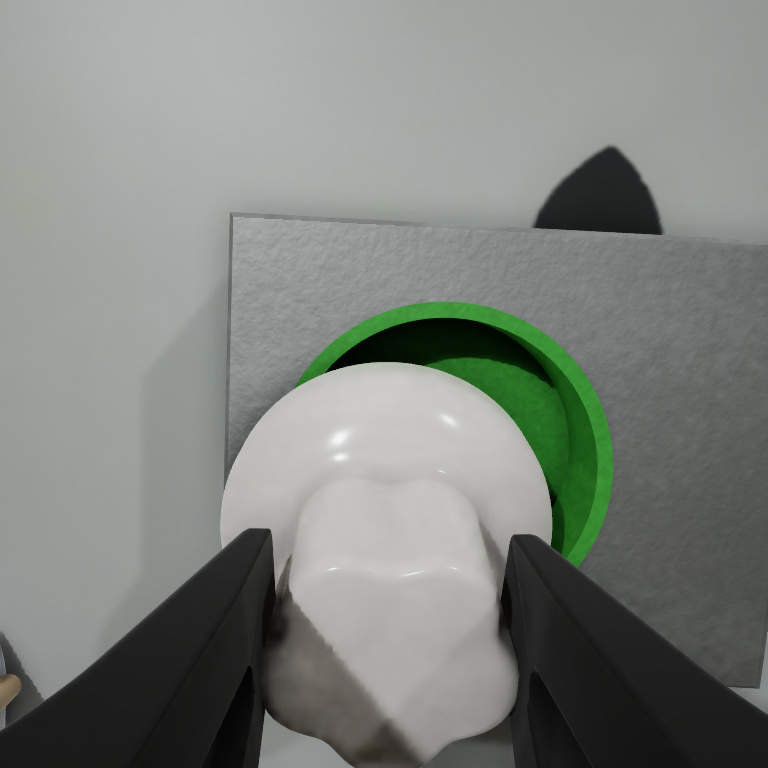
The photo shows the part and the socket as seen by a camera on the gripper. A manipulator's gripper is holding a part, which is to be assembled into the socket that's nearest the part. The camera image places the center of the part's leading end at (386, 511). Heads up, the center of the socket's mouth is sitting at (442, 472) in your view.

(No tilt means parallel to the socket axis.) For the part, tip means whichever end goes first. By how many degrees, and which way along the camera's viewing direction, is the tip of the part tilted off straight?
9.6° toward the camera

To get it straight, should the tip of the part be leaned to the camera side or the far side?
Lean it 9.6° to the far side.

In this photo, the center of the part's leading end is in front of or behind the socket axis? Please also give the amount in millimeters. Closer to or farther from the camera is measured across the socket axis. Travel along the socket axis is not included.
Behind, 3.7 mm

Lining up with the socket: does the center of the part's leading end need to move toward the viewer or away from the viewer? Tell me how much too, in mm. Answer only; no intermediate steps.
Toward, 3.7 mm

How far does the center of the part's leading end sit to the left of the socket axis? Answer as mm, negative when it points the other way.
10.0

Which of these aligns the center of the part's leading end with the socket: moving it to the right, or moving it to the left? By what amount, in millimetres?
Right, 10.0 mm
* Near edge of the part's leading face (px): (363, 362)
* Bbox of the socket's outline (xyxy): [288, 317, 597, 618]
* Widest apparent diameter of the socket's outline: 309 px
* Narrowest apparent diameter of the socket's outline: 299 px
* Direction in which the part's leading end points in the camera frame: [-0.01, -0.29, 0.96]
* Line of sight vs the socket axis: 15.9°
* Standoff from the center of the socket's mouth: 4.9 mm
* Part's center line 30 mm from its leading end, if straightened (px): (384, 596)
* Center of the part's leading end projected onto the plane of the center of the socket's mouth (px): (386, 501)
